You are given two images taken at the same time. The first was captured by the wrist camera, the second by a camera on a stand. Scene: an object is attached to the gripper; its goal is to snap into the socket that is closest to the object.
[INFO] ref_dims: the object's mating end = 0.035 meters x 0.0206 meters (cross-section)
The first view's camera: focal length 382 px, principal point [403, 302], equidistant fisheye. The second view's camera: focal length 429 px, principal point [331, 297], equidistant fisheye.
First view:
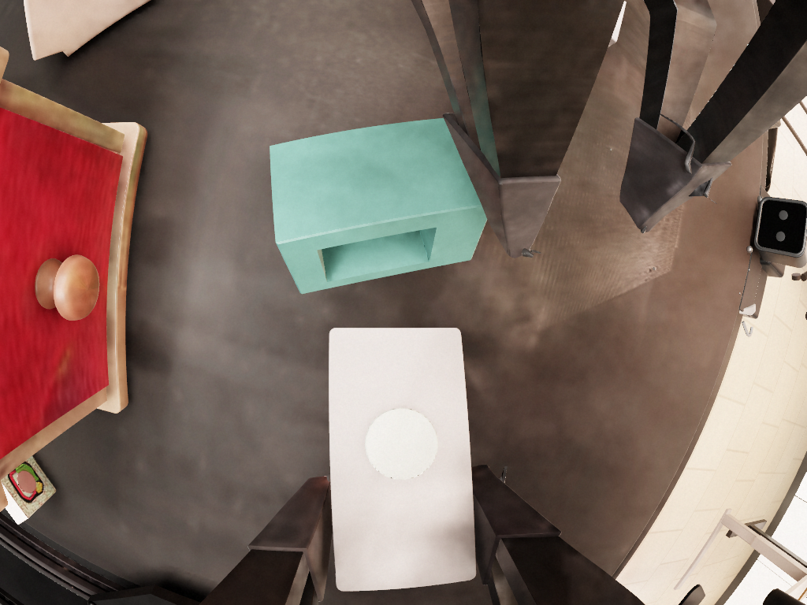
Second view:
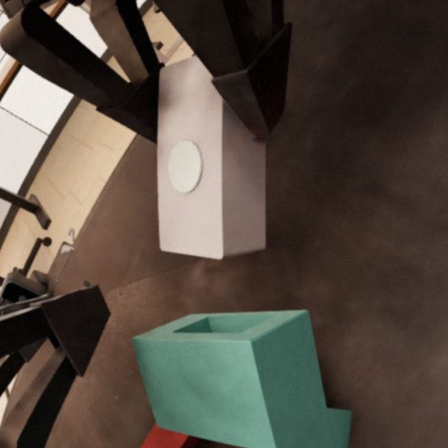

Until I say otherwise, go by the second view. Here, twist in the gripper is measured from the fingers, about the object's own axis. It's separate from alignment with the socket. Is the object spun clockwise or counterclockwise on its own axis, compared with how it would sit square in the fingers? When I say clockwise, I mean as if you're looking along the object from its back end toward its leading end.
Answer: clockwise

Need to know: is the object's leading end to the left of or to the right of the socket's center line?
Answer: right

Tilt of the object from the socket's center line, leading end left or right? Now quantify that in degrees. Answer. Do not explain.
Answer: left, 8.8°

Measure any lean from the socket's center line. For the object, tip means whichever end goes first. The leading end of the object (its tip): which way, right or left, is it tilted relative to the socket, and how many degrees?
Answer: Left, 8.8°

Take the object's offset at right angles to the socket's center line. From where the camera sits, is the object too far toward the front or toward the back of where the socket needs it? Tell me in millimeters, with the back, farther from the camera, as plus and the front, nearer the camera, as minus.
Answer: -1.2 mm

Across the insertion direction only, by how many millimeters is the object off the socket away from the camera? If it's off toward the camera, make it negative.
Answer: -1.2 mm

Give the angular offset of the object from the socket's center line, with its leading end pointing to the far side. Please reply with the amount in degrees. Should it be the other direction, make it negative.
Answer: 6.9

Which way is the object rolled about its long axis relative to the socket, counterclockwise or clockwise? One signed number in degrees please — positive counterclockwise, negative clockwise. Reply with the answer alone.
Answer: -5.4
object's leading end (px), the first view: [392, 338]
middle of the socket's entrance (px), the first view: [378, 256]
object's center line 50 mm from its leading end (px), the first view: [399, 515]
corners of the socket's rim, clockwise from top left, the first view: [316, 250], [436, 227], [429, 261], [327, 282]
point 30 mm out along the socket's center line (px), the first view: [400, 346]
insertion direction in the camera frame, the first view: [-0.24, -0.90, 0.36]
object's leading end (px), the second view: [210, 250]
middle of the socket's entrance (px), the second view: [222, 323]
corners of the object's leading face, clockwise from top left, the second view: [160, 250], [201, 243], [266, 251], [222, 260]
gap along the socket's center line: 27.2 mm
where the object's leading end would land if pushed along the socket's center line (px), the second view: [226, 323]
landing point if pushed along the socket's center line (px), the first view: [372, 257]

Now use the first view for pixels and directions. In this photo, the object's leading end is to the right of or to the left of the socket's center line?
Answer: left
